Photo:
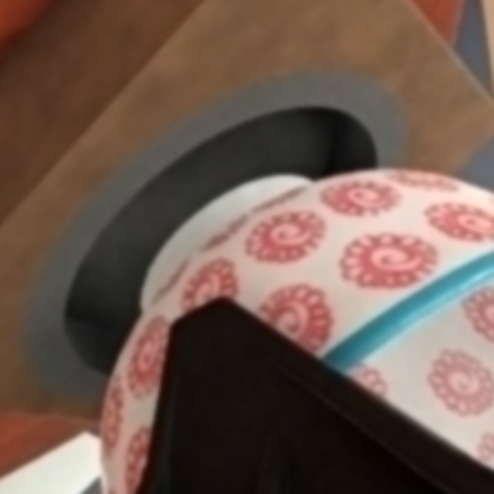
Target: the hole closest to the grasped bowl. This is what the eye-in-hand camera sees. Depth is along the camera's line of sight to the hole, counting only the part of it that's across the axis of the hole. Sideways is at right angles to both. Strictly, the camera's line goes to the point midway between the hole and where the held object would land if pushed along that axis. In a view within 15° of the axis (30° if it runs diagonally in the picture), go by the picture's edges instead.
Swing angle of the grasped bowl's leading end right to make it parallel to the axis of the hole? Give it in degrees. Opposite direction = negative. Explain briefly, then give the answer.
Leading end at (234, 255)
20 mm back along its center line: (282, 319)
If it were straight, that would be at (283, 318)
The difference has a component of 0.7 px left
At about 4.56 px/mm, that's 0.7 / 4.56 = 0.2 mm
Its back end leans asin(0.2 / 20) = 1° that way, so its leading end points right
Answer: -1
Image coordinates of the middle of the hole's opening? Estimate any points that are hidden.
(231, 252)
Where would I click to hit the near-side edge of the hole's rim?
(165, 167)
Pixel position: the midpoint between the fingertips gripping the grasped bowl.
(217, 318)
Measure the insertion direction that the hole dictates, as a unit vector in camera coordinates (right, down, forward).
[-0.52, -0.62, 0.59]
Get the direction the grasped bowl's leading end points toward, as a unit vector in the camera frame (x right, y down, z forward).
[-0.51, -0.63, 0.59]
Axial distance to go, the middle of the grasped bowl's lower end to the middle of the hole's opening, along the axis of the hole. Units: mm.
0.3 mm
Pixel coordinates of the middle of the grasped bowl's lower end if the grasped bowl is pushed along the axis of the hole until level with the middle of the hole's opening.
(233, 254)
